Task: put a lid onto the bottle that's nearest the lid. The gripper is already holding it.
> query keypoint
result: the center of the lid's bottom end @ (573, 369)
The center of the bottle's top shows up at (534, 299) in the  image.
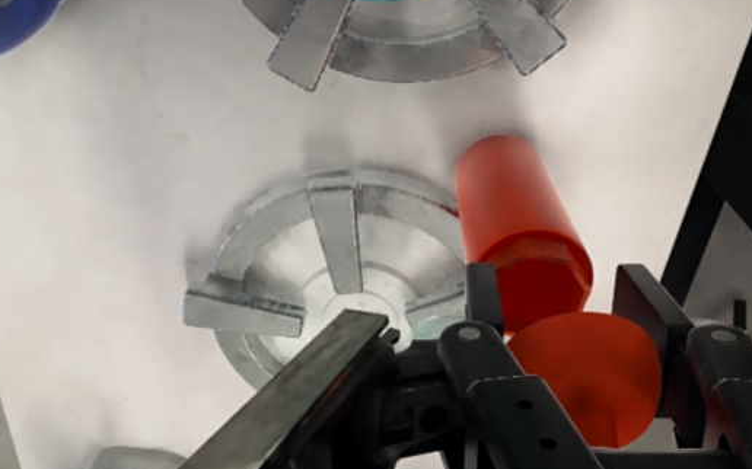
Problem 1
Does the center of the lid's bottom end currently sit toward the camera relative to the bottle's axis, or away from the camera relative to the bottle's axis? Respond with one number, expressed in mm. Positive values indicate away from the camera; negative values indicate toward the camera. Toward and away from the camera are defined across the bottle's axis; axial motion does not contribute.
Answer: -5
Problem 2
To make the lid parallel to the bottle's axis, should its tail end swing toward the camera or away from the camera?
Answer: toward
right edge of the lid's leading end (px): (657, 355)
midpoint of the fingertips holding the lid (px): (551, 295)
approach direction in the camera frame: [0.04, -0.50, 0.86]
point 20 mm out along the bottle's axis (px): (544, 347)
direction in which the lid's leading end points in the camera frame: [0.01, -0.61, 0.79]
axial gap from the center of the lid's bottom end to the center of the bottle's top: 35 mm
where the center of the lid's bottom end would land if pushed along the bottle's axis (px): (551, 279)
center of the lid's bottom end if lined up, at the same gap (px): (552, 390)
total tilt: 8 degrees
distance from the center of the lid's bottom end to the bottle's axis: 7 mm
